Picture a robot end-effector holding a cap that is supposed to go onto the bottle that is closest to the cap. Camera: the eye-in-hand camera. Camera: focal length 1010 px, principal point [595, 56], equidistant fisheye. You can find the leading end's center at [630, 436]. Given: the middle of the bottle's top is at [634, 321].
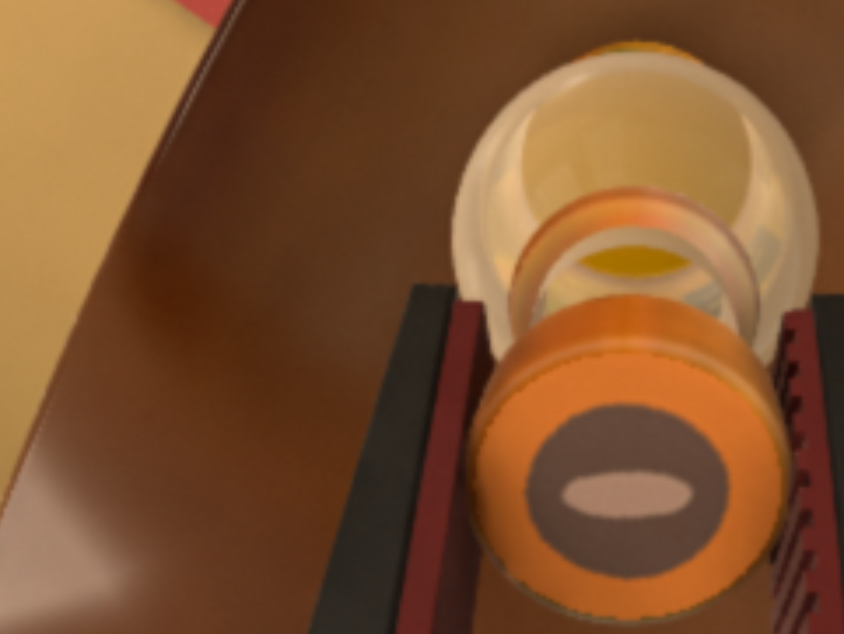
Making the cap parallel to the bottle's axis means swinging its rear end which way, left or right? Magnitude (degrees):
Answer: right, 1°
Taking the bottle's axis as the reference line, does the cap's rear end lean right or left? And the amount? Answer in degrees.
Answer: left, 1°
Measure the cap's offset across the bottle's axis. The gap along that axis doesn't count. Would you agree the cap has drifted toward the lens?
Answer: No
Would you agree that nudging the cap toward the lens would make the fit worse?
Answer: No
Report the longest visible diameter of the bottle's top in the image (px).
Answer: 248 px
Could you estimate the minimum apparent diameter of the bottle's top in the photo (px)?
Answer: 233 px
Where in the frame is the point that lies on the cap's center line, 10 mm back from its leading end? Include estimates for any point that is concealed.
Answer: [628, 478]
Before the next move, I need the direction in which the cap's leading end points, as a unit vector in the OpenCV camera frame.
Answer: [0.05, -0.05, 1.00]
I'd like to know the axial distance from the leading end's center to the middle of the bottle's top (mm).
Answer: 29 mm
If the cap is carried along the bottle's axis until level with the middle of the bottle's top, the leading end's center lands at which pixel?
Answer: [631, 351]
